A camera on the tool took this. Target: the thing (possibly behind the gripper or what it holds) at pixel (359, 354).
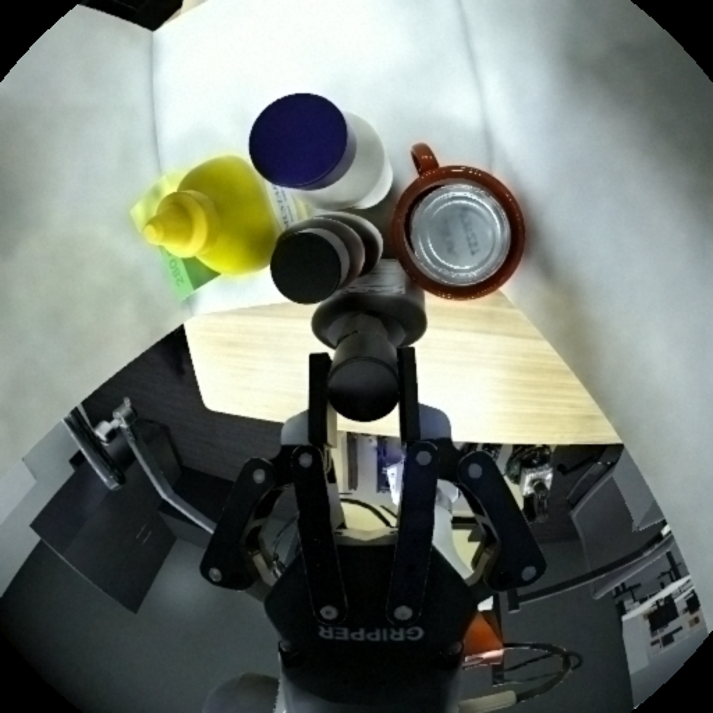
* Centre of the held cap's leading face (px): (365, 362)
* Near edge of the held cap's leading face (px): (373, 332)
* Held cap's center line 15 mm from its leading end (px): (364, 377)
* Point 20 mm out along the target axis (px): (352, 376)
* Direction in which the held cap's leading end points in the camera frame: [0.06, -0.40, 0.91]
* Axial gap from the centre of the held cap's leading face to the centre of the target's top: 6.7 mm
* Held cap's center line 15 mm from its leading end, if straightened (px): (361, 379)
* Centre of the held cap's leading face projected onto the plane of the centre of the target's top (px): (367, 355)
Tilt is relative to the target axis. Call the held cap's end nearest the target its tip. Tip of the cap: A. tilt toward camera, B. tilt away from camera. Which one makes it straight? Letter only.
A
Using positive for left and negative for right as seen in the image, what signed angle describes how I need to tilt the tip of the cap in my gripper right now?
-4°
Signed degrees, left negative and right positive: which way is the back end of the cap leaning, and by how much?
+4°
